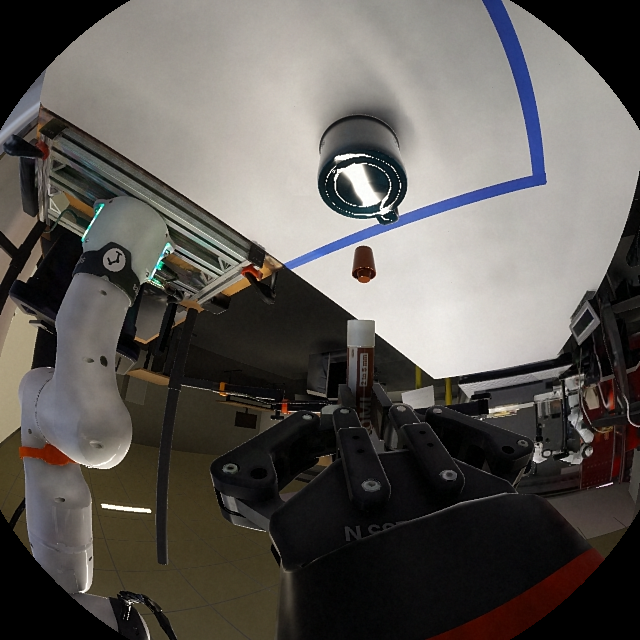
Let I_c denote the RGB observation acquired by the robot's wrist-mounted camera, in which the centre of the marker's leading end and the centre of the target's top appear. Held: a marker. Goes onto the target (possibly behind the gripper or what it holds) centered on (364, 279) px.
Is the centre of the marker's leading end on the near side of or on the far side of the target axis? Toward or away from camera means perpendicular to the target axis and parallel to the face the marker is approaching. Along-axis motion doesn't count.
near side
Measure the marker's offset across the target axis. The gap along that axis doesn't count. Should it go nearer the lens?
No
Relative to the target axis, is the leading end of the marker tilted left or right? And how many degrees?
0°
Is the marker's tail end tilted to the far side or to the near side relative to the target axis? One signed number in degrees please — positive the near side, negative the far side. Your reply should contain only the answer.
-21
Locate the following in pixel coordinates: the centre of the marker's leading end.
(361, 320)
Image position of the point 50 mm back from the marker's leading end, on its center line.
(359, 397)
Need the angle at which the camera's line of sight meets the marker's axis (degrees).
86°
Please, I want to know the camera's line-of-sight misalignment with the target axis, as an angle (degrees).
56°
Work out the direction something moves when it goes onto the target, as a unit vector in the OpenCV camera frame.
[0.08, -0.91, 0.42]
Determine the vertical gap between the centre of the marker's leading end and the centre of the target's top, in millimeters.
37.6 mm
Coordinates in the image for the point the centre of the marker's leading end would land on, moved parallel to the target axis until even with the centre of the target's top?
(361, 272)
